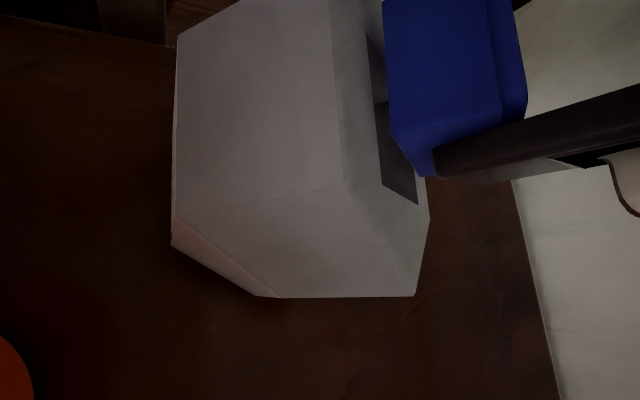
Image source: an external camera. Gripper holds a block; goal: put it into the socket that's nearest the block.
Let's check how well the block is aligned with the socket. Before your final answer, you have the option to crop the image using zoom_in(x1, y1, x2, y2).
zoom_in(210, 0, 580, 370)
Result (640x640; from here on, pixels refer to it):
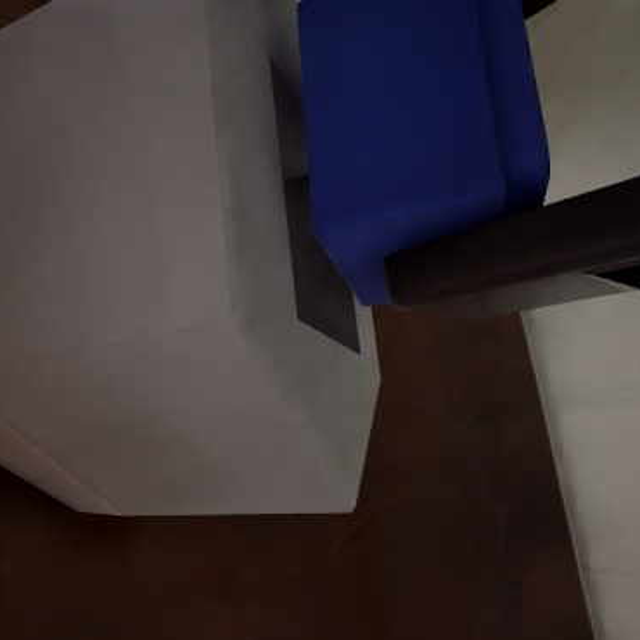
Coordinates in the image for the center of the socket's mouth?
(321, 225)
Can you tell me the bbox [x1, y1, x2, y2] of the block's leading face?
[295, 1, 362, 307]
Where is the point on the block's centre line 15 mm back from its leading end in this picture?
(447, 145)
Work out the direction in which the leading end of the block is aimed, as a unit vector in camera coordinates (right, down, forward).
[-0.90, 0.12, 0.43]
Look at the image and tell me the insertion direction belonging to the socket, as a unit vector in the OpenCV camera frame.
[-0.88, 0.15, 0.45]
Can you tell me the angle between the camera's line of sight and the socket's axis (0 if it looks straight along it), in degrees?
78
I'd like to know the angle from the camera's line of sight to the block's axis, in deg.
81
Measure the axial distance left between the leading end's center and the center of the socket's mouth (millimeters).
2.8
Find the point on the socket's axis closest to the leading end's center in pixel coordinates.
(340, 220)
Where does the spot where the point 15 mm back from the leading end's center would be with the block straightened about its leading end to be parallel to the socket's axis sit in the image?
(446, 140)
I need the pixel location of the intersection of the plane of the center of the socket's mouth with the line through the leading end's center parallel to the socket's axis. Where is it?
(314, 179)
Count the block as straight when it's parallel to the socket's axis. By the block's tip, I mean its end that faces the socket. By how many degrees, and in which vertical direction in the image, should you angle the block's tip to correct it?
2° down
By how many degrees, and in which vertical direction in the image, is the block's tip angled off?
2° up
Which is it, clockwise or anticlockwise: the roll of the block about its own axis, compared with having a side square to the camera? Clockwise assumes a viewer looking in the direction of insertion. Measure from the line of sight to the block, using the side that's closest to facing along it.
Clockwise
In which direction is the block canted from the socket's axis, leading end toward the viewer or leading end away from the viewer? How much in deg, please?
1 degree toward
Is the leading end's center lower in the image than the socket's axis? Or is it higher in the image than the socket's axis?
Higher
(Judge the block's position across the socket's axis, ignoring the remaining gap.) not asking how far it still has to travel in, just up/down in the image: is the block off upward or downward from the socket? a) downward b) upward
b
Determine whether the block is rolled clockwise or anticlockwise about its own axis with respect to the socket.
Clockwise
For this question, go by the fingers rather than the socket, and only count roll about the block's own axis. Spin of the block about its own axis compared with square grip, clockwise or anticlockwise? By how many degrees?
6 degrees clockwise
